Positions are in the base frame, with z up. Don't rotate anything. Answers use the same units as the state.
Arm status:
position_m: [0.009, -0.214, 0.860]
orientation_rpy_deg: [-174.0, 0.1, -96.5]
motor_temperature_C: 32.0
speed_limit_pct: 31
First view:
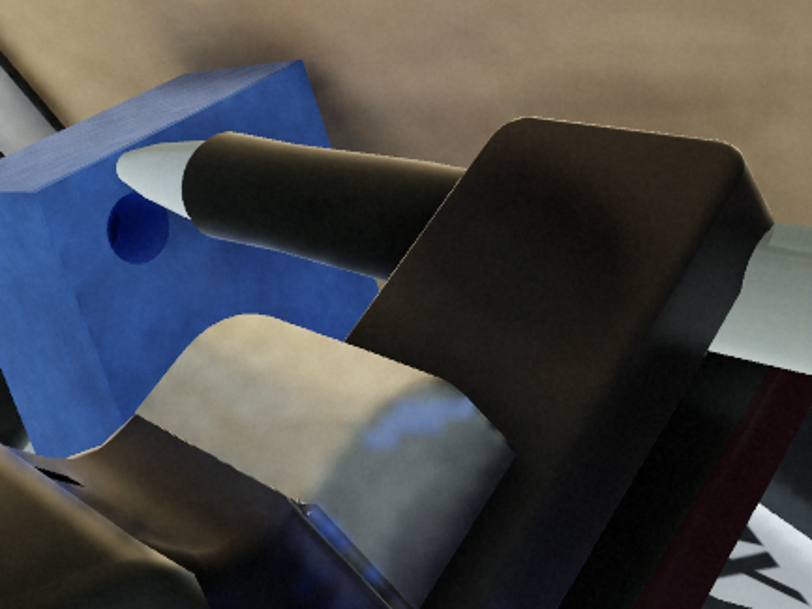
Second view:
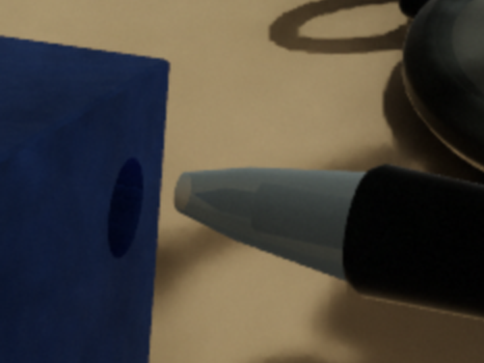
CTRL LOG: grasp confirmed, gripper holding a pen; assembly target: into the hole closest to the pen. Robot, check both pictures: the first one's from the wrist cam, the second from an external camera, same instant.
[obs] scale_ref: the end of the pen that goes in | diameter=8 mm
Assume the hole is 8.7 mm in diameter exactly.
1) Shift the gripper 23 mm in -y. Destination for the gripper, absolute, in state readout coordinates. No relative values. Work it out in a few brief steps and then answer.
Now at [0.009, -0.214, 0.860]
Move by [0.000, -0.023, 0.000]
x: 0.009 + 0.000 = 0.009
y: -0.214 - 0.023 = -0.237
z: 0.860 + 0.000 = 0.860
So: [0.009, -0.237, 0.860]
